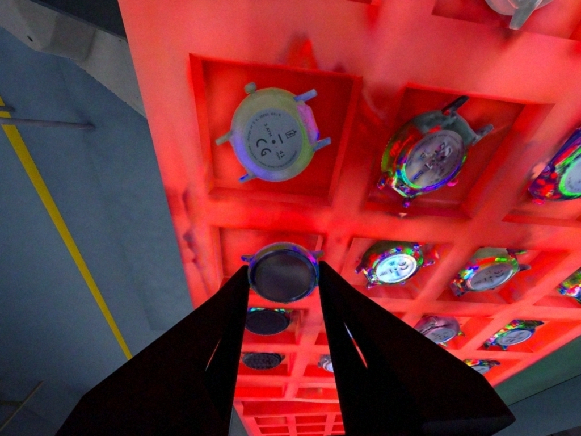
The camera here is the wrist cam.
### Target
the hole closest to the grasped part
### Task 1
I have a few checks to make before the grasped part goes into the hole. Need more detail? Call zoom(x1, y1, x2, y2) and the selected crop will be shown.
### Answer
zoom(190, 40, 500, 350)
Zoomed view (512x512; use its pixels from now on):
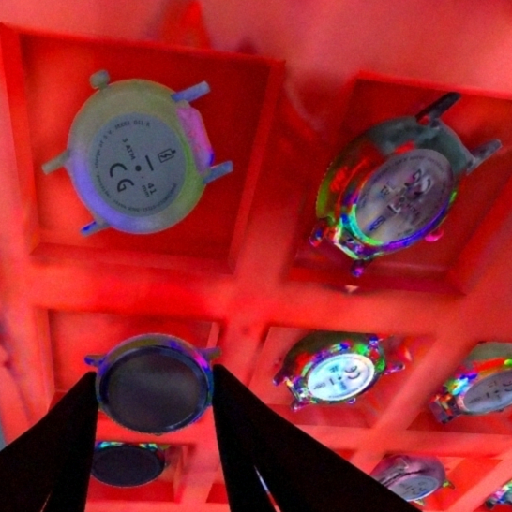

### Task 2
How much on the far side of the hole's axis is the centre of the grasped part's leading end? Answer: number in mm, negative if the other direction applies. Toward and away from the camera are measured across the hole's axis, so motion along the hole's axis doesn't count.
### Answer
-5.1

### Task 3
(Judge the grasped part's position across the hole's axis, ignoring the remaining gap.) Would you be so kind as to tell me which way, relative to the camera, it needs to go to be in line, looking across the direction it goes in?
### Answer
Away from the camera

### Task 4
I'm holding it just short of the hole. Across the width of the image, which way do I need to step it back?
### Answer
To the left.

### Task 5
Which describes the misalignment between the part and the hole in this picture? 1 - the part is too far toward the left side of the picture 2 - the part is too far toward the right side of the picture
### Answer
2

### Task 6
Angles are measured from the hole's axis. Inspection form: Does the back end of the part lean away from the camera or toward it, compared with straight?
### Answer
The back end leans 8° toward the camera.
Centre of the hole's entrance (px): [126, 370]
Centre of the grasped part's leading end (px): [155, 373]
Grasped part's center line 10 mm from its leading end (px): [154, 391]
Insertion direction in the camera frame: [-0.02, -0.51, 0.86]
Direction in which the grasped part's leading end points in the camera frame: [-0.02, -0.38, 0.92]
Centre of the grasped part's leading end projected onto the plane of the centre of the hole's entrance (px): [155, 363]
